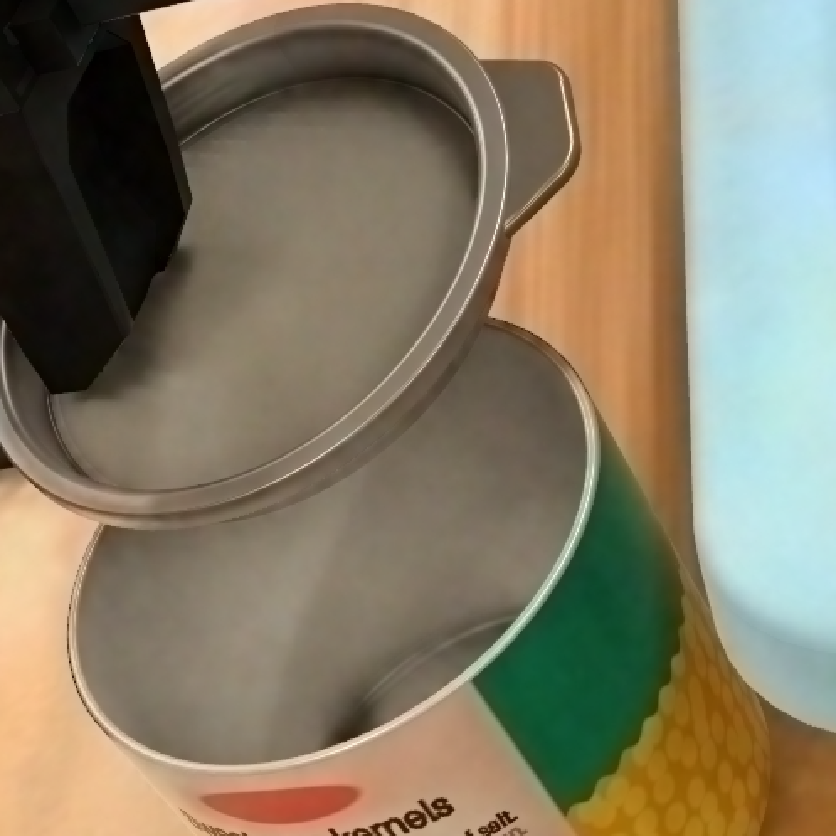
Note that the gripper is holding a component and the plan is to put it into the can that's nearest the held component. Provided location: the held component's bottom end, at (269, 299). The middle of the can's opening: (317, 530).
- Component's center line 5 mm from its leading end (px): (245, 273)
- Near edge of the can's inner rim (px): (427, 698)
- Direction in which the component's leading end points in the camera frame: [0.53, 0.41, 0.74]
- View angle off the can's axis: 50°
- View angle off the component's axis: 47°
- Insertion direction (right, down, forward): [0.50, 0.57, 0.66]
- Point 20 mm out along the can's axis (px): (226, 401)
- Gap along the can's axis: 12 mm
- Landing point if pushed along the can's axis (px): (318, 375)
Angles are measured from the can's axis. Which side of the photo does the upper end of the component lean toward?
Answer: The left.
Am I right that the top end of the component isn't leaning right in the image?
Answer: Yes
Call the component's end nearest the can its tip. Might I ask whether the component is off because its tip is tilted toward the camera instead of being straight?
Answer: No
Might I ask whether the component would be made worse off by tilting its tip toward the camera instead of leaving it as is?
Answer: No
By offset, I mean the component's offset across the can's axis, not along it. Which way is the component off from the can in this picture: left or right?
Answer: right
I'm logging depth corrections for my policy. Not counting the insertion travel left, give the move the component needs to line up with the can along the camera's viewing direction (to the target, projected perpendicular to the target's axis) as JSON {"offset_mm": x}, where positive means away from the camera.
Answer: {"offset_mm": -21}
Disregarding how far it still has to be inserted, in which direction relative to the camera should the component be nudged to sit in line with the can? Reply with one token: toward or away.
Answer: toward
